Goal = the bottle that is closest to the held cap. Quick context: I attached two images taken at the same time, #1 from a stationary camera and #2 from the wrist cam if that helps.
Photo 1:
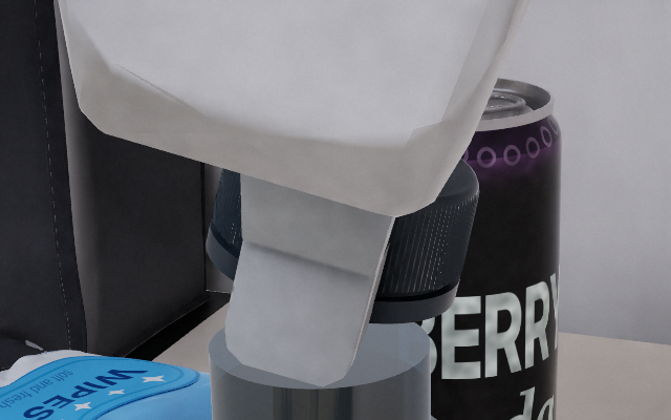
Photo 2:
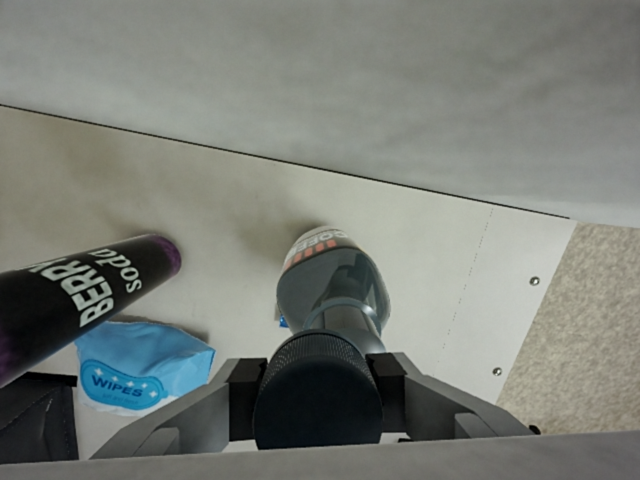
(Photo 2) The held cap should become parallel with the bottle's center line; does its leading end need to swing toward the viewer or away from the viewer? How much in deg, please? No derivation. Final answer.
Toward, 13°
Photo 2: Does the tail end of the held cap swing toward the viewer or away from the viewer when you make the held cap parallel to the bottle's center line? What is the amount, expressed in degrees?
Away, 13°
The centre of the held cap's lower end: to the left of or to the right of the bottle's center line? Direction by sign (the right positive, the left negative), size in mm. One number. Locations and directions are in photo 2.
-13.1
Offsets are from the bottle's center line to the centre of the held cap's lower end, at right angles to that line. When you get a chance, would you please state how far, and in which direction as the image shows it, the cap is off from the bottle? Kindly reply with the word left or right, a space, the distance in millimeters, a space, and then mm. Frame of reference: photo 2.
left 13.1 mm
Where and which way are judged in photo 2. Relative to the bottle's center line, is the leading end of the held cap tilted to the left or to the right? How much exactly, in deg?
Left, 1°
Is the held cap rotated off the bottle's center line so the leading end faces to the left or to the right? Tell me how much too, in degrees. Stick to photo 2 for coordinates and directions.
Left, 1°
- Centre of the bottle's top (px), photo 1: [319, 343]
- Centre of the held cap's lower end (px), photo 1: [331, 266]
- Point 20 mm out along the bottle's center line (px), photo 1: [315, 213]
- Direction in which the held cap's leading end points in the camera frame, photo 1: [-0.21, 0.92, 0.33]
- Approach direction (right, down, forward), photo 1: [0.02, 0.95, 0.30]
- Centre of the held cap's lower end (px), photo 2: [317, 380]
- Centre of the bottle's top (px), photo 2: [348, 362]
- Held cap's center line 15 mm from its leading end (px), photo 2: [318, 413]
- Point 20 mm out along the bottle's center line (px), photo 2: [359, 412]
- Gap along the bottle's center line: 7.3 mm
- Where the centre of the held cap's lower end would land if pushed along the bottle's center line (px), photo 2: [316, 365]
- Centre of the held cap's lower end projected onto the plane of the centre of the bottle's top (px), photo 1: [332, 311]
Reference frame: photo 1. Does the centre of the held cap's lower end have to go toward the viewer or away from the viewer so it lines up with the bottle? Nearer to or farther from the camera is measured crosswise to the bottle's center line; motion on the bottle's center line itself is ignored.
Toward
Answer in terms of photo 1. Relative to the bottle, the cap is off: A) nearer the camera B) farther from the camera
B
